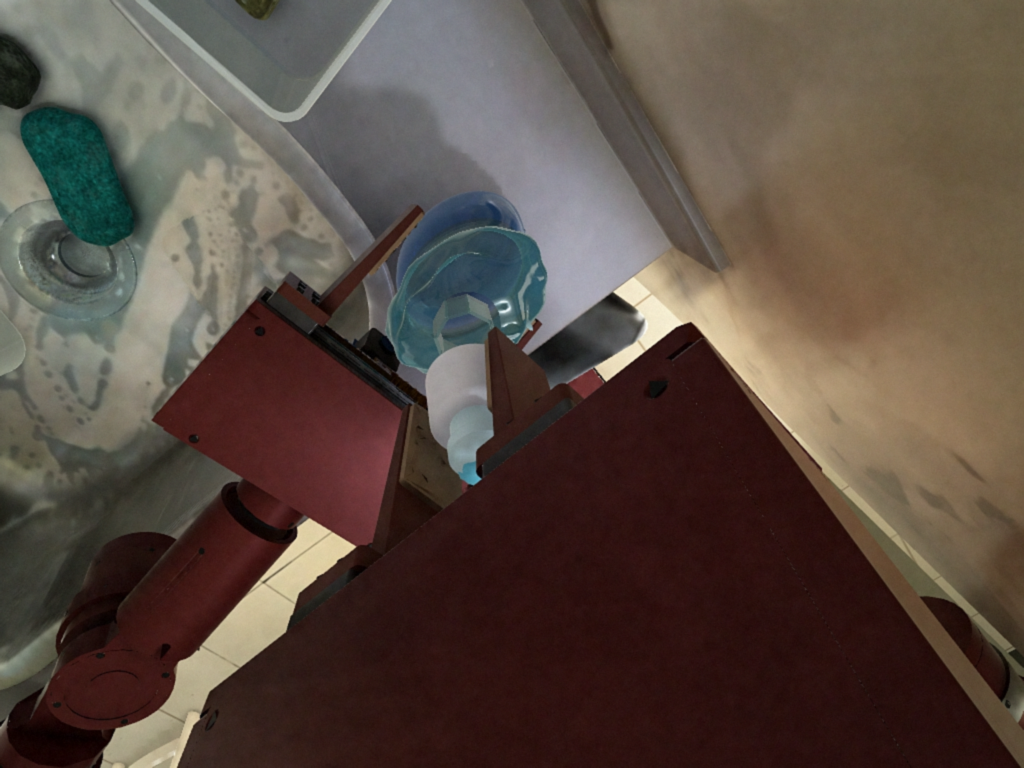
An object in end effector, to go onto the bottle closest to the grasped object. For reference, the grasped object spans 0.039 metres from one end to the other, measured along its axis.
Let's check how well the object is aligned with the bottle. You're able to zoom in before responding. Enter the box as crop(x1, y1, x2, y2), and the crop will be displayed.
crop(330, 270, 540, 480)
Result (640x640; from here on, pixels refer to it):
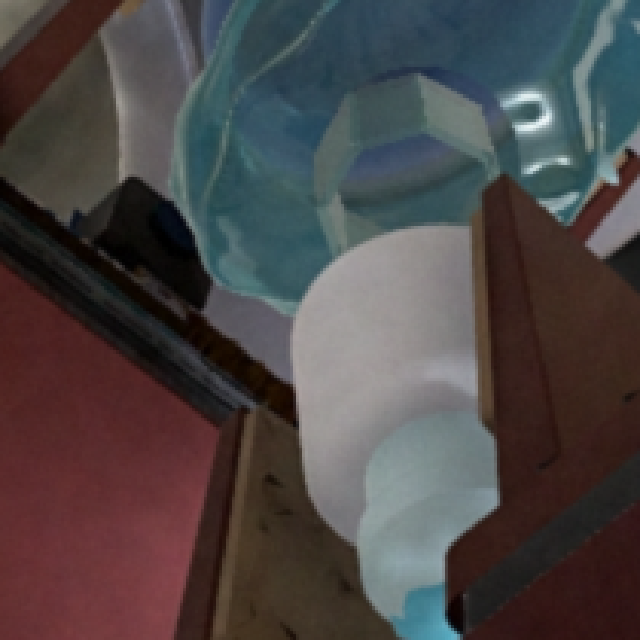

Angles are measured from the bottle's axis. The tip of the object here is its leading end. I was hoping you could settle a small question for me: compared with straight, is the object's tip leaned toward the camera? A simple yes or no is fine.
Yes

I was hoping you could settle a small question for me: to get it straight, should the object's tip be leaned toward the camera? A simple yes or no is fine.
No

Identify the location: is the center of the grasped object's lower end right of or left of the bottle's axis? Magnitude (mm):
left, 0.4 mm

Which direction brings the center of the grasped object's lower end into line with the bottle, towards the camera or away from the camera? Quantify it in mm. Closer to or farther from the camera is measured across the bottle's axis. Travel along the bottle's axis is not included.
away, 0.4 mm

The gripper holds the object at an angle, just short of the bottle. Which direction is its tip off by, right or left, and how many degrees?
Left, 2 degrees

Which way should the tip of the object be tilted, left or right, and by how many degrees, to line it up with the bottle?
Right, 2 degrees
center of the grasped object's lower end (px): (430, 339)
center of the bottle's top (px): (415, 215)
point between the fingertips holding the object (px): (435, 371)
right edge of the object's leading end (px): (567, 316)
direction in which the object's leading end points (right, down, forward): [-0.17, -0.62, 0.77]
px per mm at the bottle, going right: 7.7
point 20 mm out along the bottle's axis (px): (425, 279)
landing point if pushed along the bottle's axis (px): (412, 213)
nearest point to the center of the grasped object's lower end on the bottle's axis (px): (434, 341)
